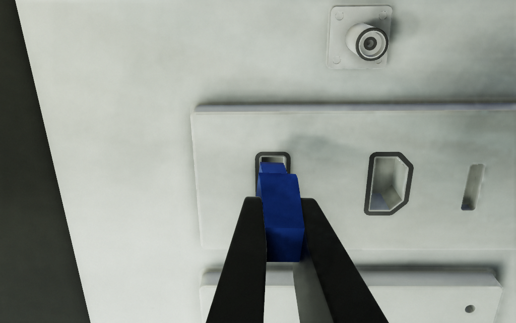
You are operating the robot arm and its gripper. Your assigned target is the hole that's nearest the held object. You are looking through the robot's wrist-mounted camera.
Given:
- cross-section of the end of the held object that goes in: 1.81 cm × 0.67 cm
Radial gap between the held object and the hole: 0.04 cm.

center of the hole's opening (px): (272, 185)
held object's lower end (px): (268, 190)
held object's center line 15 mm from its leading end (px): (275, 219)
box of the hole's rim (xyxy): [260, 157, 284, 211]
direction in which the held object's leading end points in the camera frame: [-0.11, -0.42, 0.90]
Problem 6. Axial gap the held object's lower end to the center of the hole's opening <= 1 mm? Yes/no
no
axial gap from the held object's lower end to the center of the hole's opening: 13 mm
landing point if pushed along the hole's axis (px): (268, 171)
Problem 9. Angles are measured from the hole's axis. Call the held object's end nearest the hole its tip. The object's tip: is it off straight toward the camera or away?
Toward, by 2°.
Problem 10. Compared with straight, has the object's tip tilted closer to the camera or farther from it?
Closer to the camera.
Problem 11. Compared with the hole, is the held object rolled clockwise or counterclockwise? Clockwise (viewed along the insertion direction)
clockwise
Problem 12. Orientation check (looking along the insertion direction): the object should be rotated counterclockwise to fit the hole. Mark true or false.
True
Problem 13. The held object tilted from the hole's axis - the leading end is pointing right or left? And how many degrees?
7° left
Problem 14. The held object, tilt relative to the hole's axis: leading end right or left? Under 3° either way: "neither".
left
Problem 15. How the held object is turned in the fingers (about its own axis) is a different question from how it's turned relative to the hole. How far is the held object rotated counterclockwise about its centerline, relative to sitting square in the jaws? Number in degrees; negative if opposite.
-1
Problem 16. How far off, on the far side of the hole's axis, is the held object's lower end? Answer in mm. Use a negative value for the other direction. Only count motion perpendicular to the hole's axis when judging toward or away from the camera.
-5
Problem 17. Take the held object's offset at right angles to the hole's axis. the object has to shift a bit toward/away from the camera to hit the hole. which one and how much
away, 5 mm
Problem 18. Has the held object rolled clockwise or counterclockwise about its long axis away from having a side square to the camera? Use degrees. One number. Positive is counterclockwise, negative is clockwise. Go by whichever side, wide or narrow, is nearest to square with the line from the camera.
-19
